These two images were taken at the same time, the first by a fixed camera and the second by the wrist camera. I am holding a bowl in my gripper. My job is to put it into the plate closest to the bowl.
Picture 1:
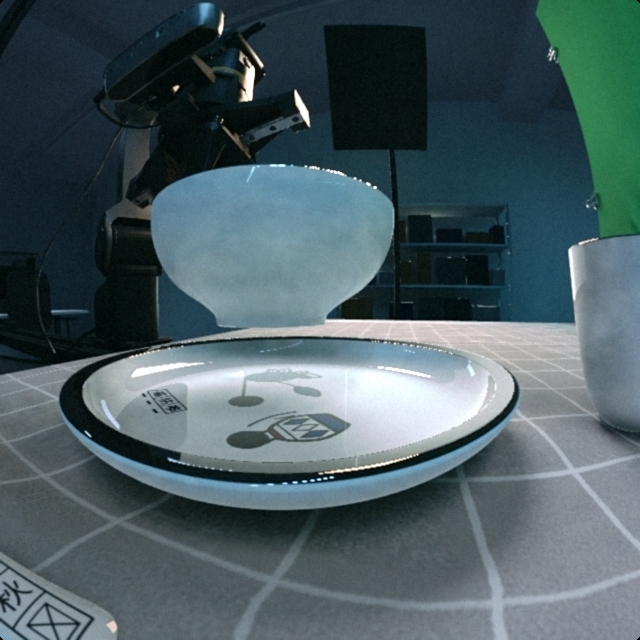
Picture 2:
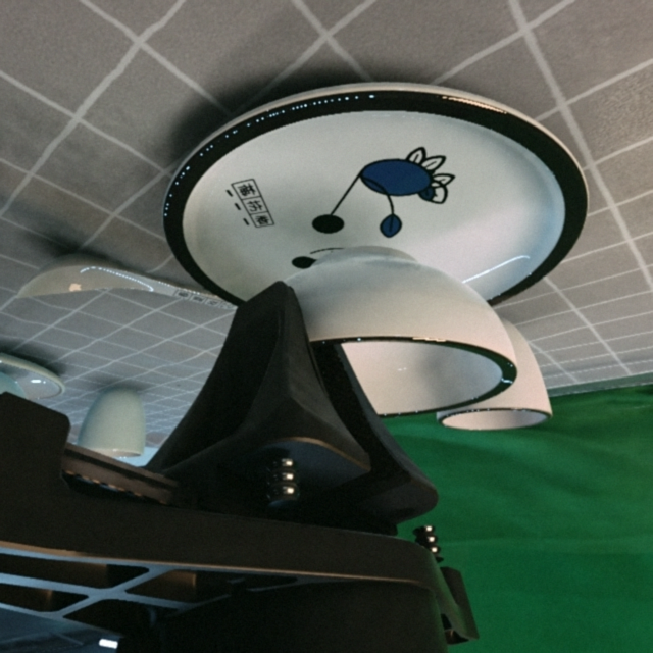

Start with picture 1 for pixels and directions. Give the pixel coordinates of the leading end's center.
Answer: (270, 324)
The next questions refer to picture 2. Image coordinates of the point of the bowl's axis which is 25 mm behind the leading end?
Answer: (366, 326)
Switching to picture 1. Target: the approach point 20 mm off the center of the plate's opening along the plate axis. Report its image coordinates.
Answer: (285, 316)
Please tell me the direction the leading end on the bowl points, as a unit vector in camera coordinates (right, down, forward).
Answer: [-0.01, 1.00, 0.04]
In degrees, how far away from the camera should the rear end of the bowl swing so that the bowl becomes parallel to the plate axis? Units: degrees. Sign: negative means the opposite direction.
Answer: -1
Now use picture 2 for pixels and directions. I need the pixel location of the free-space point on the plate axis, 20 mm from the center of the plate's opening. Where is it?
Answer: (366, 295)
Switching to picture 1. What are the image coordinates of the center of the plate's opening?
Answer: (286, 361)
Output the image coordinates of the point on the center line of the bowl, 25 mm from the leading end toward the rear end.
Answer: (271, 271)
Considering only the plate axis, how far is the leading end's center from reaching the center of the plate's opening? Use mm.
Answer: 15.7 mm
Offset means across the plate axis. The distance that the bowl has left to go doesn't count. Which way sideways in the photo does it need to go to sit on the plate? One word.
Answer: right
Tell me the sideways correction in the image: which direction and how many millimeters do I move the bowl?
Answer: Right, 6.7 mm
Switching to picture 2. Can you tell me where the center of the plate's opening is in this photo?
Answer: (365, 258)
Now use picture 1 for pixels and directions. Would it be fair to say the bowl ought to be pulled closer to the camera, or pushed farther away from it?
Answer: pulled
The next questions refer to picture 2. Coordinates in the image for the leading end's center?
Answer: (364, 275)
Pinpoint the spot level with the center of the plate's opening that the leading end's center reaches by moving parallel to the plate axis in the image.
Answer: (363, 245)
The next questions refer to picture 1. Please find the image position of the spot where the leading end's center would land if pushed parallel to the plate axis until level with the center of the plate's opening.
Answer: (271, 357)
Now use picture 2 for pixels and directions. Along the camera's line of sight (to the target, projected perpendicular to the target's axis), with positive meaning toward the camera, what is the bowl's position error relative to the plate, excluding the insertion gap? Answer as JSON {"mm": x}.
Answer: {"mm": 11.3}
